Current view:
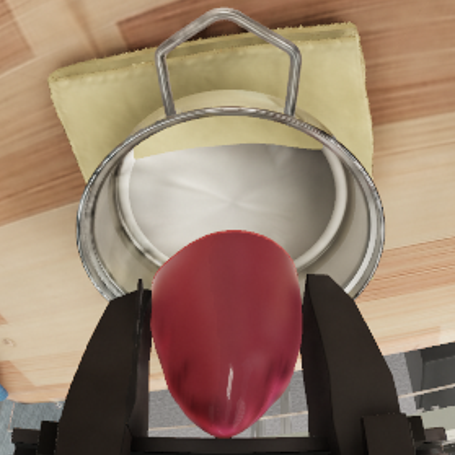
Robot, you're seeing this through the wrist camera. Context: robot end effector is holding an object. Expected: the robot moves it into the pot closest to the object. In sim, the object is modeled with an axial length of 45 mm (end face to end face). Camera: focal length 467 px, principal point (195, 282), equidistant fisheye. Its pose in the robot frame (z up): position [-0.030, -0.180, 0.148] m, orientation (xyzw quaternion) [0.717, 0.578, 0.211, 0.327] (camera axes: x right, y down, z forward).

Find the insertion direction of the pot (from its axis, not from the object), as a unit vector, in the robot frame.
[0.00, 0.00, -1.00]
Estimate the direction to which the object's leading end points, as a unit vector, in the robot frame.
[-0.14, -0.03, -0.99]
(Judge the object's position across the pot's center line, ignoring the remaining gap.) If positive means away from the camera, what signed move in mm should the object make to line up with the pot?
+7.5 mm
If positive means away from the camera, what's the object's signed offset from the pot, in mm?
-7.5 mm
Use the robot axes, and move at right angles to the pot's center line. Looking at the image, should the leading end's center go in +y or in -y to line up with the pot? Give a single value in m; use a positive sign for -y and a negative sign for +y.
0.0017
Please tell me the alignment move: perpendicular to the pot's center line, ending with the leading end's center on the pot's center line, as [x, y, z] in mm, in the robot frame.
[7.3, -1.7, 0.0]
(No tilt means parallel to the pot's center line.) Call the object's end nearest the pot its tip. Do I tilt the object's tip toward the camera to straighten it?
No.
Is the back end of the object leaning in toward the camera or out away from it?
away
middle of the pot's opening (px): (228, 253)
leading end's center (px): (227, 283)
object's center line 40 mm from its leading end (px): (231, 421)
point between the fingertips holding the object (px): (226, 309)
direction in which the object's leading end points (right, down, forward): [0.01, -0.80, 0.60]
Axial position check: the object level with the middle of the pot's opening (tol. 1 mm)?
no
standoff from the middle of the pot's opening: 0.0206 m
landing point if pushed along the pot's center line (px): (229, 235)
